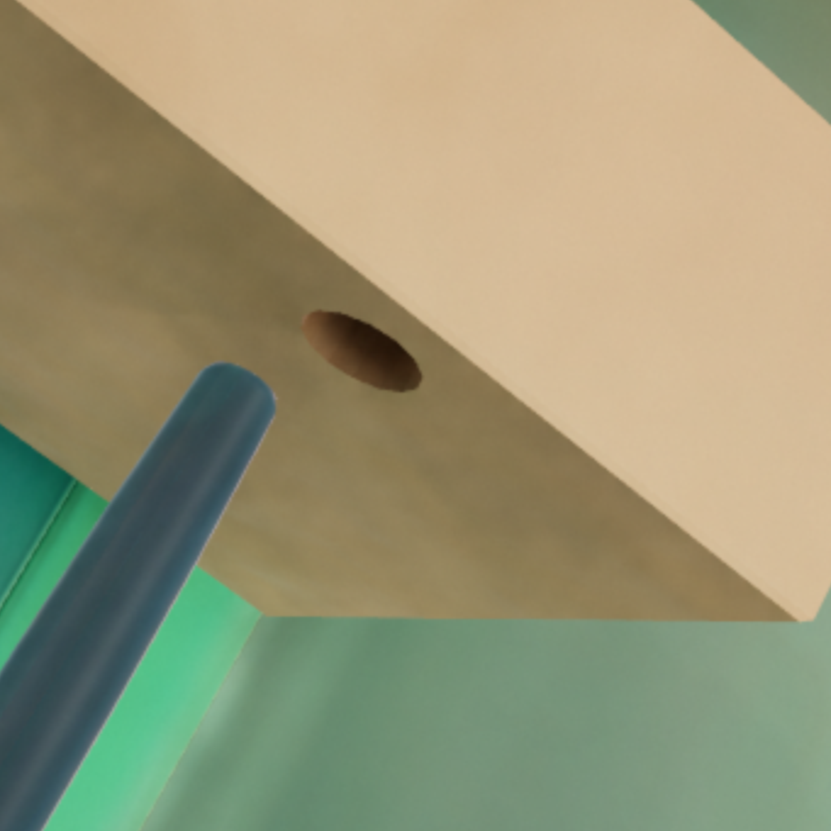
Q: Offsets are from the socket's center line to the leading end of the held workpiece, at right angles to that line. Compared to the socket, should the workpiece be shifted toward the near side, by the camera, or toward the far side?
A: Toward the far side, 4.5 mm.
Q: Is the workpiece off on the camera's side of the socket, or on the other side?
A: the camera's side
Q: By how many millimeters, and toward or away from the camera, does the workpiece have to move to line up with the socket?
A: 4.5 mm away from the camera.
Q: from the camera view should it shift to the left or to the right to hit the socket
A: to the right
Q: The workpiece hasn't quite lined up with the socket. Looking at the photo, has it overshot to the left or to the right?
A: It has overshot to the left.
